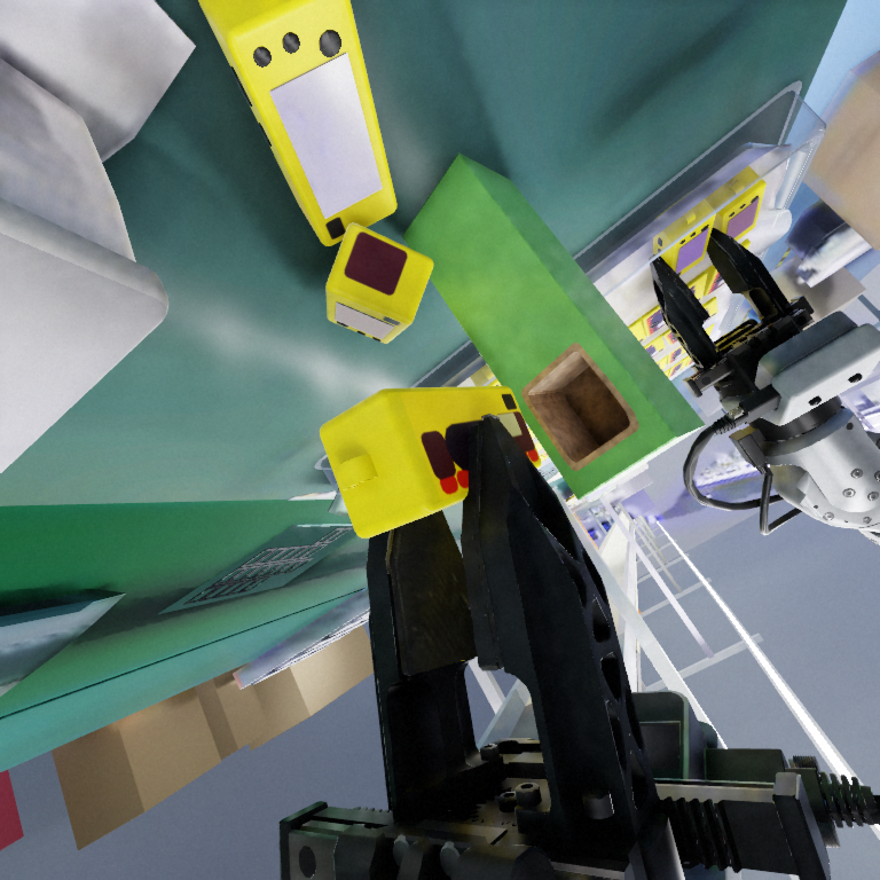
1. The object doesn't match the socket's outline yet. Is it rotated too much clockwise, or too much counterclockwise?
It's rotated too much clockwise.
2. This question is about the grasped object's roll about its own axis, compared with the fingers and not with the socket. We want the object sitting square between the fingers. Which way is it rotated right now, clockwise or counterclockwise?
Right now it's rotated counterclockwise, by 3°.
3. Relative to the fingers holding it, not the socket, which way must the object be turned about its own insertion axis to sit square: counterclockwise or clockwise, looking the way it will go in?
Clockwise
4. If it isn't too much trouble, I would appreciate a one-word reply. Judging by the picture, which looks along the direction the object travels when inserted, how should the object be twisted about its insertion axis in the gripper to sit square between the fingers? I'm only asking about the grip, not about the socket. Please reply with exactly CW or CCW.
CW
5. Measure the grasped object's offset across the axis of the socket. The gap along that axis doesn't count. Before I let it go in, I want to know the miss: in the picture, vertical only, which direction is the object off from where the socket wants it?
Down
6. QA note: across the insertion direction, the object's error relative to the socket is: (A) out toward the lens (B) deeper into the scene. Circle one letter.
B
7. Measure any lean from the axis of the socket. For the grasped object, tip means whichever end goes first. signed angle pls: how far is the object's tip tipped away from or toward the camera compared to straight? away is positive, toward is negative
+8°
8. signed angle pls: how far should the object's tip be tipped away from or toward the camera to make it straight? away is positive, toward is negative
-8°
